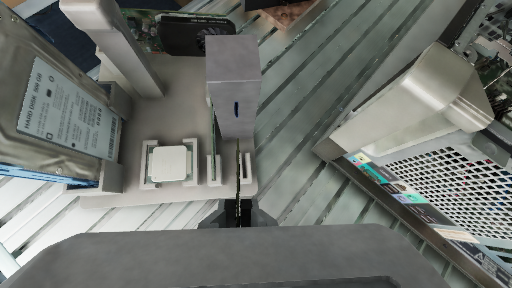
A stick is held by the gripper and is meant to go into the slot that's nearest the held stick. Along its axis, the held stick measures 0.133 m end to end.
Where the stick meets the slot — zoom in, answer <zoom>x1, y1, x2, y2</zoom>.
<zoom>160, 70, 360, 270</zoom>
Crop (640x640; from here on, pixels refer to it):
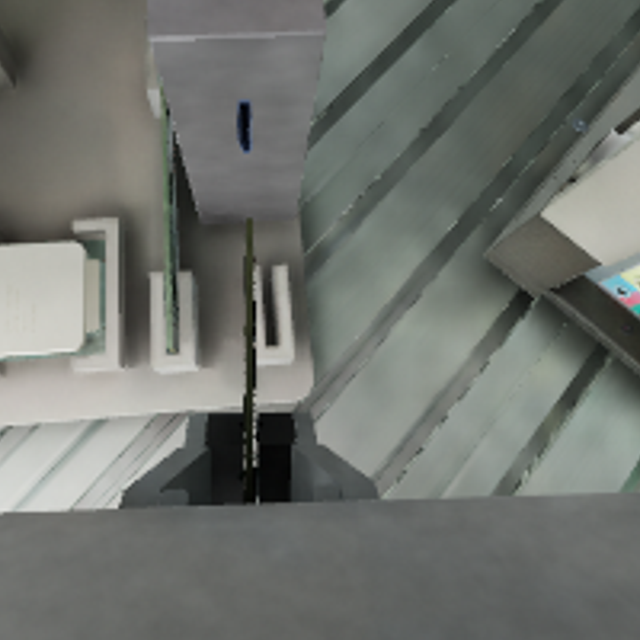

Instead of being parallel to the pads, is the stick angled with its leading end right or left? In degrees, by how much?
0°

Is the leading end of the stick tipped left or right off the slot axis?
right

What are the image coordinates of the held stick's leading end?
(250,235)

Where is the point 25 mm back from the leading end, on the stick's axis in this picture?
(250,325)

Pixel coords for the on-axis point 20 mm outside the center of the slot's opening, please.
(249,192)

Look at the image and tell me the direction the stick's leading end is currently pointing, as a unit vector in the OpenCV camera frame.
[-0.02, -0.96, 0.28]

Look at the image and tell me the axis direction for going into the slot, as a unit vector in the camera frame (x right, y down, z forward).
[-0.09, -0.95, 0.28]

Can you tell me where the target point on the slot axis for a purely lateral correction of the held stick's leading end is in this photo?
(252,237)

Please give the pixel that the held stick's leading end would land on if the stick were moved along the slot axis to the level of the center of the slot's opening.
(242,126)
